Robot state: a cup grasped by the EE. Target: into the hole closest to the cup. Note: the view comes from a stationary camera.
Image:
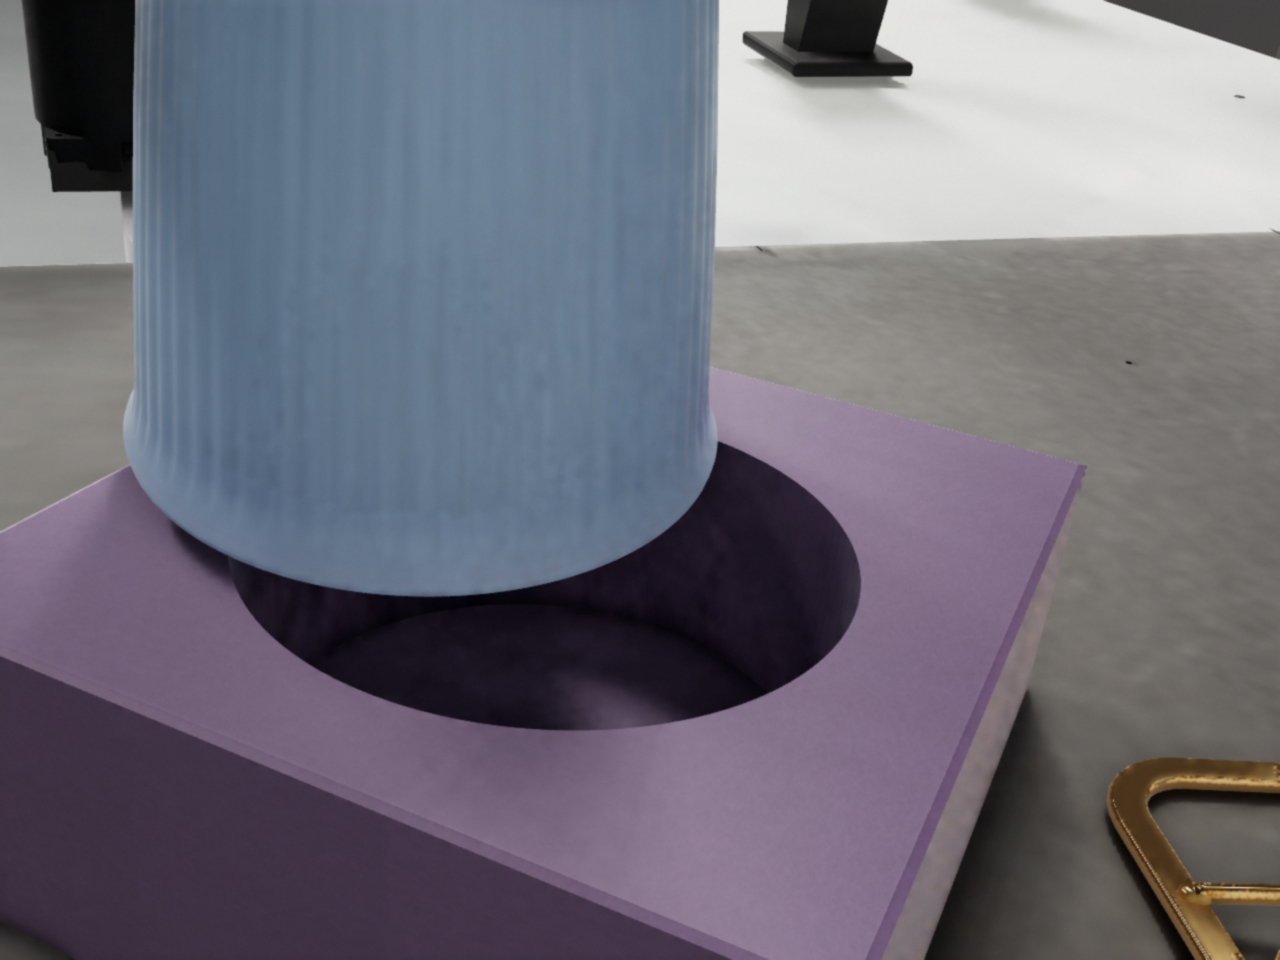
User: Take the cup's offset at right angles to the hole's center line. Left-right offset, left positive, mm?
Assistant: 17.9 mm

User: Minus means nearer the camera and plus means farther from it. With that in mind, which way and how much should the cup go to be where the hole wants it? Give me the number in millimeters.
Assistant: -18.9 mm

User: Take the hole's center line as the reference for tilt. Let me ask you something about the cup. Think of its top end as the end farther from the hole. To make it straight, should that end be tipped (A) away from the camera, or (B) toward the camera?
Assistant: A

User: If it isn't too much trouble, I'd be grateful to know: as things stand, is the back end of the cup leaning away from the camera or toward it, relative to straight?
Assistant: Toward

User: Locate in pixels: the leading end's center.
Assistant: (429, 417)

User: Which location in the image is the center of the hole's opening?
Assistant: (551, 536)

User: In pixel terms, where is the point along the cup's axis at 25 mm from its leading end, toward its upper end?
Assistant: (432, 261)

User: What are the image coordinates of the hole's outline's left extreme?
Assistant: (233, 522)

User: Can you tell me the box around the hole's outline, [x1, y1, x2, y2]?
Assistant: [230, 405, 860, 730]

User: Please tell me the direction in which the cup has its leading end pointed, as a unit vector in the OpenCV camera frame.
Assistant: [-0.10, 0.83, 0.56]

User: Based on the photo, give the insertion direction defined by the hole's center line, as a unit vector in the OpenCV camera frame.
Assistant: [-0.09, 0.88, 0.46]

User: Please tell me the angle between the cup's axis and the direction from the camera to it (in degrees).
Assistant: 58.1

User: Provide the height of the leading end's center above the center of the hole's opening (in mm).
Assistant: 8.1

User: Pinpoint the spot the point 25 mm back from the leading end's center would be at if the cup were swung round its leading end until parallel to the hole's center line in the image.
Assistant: (433, 253)

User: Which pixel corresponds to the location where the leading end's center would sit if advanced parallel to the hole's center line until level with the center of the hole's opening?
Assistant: (428, 467)

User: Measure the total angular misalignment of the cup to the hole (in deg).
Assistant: 6.4
